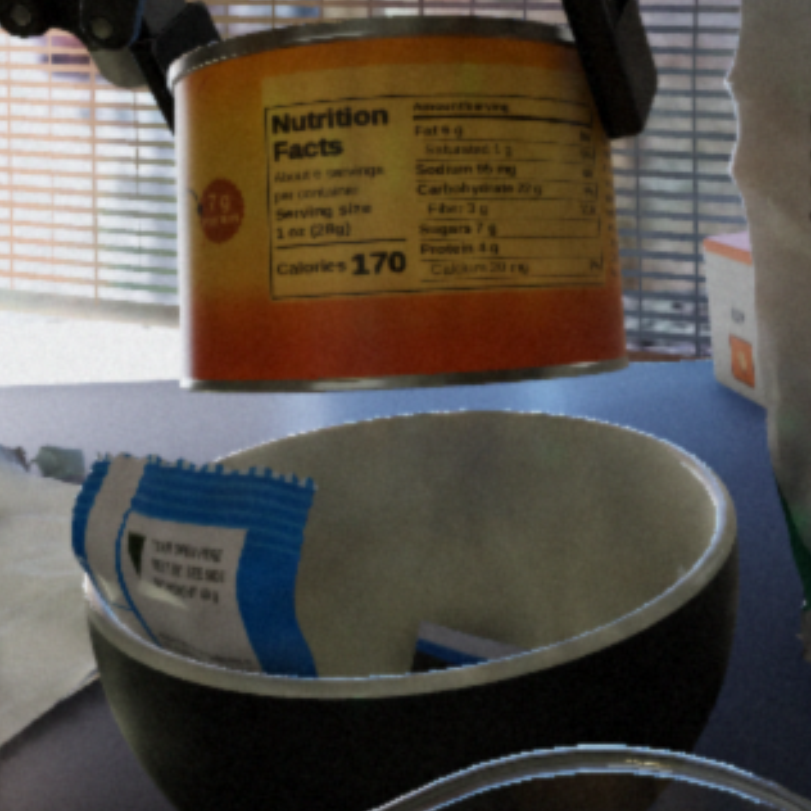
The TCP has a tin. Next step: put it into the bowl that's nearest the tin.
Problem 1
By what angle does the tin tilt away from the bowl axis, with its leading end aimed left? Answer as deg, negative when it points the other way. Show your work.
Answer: Leading end at [404, 376]
50 mm back along its center line: [391, 117]
If it were straight, that would be at [374, 115]
The difference has a component of 17.4 px right
At about 5.23 px/mm, that's 17.4 / 5.23 = 3.3 mm
Its upper end leans asin(3.3 / 50) = 4° that way, so its leading end points left
Answer: 4
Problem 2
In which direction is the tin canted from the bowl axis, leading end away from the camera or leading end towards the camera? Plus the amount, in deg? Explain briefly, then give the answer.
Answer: If it were straight, the tin would be seen about 74° from end-on
It's seen about 87° from end-on
Its upper end leans 87 - 74 = 13° away from the camera, so its leading end points towards the camera
Answer: towards, 13°
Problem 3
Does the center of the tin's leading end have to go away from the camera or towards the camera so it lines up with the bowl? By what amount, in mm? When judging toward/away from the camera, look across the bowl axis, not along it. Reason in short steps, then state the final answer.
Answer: Leading end at [404, 376], bowl at [406, 512]
Gap along the axis ≈ 22.3 mm
Pushed straight in, it lands at [417, 489]
Its miss has a component of 21.5 px away from the camera
Scale that way ≈ 2.06 px/mm
Offset = 21.5 / 2.06 = 10.4 mm
Answer: towards, 10.4 mm
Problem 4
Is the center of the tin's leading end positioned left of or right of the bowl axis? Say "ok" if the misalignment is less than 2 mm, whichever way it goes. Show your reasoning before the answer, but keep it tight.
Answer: Leading end at [404, 376], bowl at [406, 512]
Gap along the axis ≈ 22.3 mm
Pushed straight in, it lands at [417, 489]
Its miss has a component of 13.3 px right
Scale that way ≈ 5.33 px/mm
Offset = 13.3 / 5.33 = 2.5 mm
Answer: right
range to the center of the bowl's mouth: 22.9 cm
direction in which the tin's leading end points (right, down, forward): [0.05, 0.99, -0.14]
